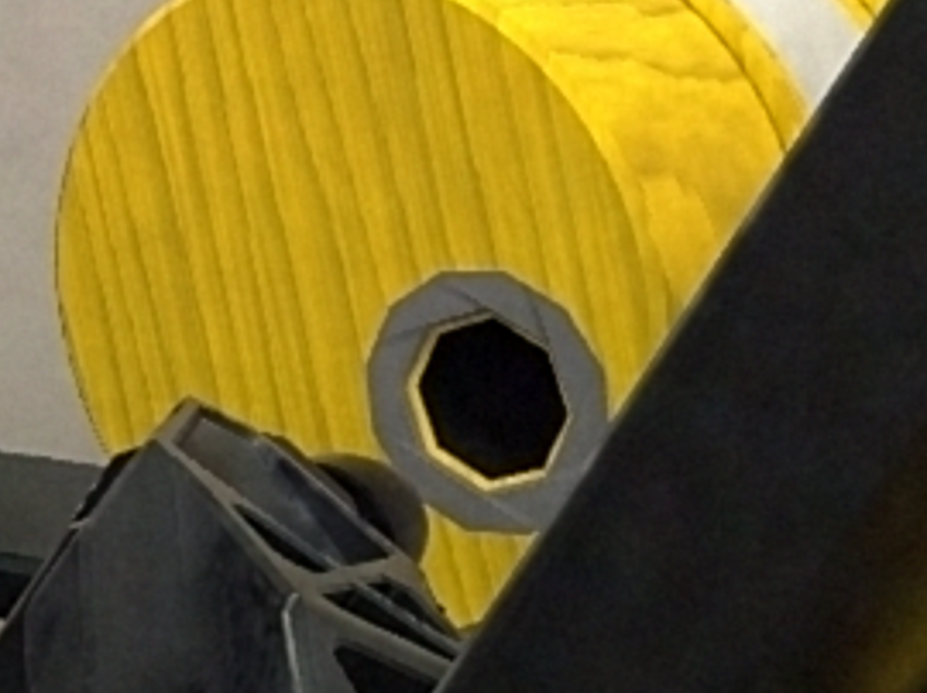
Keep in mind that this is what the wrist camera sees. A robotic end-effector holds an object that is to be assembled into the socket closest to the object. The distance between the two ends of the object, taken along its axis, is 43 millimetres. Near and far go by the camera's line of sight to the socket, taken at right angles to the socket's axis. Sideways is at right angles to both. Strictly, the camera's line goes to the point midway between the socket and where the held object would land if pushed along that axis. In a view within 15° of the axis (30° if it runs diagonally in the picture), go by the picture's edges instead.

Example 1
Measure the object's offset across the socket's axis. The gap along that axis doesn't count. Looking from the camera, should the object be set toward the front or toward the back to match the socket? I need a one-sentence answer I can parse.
It should be set toward the back.
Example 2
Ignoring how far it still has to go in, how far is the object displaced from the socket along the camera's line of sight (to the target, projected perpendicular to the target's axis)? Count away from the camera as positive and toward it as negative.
-6 mm
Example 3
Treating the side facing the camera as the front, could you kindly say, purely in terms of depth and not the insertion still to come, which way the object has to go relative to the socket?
Toward the back
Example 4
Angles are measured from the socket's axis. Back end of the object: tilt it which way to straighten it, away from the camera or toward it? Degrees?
Away from the camera, 4°
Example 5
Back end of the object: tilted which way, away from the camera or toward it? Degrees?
Toward the camera, 4°
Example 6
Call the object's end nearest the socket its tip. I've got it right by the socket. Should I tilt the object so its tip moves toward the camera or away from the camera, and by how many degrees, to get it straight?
Tip toward the camera, 4°
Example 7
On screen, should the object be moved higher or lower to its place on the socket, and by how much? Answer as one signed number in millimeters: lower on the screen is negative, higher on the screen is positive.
+4 mm
